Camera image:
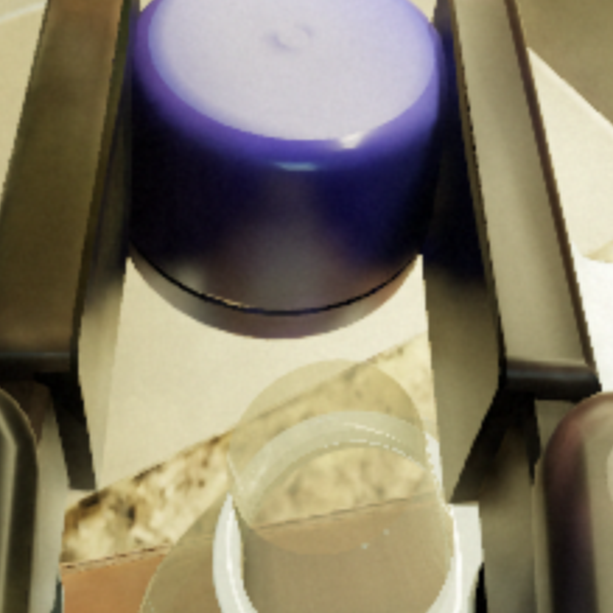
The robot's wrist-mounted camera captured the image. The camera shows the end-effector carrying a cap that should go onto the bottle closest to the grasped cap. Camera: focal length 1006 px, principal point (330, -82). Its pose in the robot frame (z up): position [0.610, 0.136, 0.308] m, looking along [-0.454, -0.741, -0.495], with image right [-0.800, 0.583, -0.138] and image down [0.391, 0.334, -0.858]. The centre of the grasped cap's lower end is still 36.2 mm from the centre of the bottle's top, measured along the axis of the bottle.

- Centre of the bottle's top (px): (325, 448)
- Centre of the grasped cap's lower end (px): (272, 211)
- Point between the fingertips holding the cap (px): (287, 33)
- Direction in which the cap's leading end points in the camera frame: [-0.11, 0.84, 0.53]
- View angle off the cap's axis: 42°
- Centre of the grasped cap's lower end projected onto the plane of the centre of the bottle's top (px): (325, 435)
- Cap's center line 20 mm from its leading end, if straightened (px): (234, 48)
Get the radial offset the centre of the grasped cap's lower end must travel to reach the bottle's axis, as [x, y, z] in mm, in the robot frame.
[0.9, 1.3, 0.0]
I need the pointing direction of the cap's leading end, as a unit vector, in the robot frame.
[0.18, -0.17, -0.97]
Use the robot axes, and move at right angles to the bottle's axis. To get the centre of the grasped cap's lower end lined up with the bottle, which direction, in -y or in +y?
+y
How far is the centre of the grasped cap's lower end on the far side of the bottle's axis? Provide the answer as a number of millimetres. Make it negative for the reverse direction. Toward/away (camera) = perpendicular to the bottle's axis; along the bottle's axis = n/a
1.5
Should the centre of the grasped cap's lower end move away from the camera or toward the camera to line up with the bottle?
Toward
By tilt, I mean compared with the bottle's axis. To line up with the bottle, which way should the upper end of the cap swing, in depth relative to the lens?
Away from the lens
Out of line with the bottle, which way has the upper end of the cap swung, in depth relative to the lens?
Toward the lens
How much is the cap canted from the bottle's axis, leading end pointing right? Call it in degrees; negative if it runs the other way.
-13
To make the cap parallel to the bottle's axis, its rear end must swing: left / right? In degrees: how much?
Left, 13°
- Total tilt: 14°
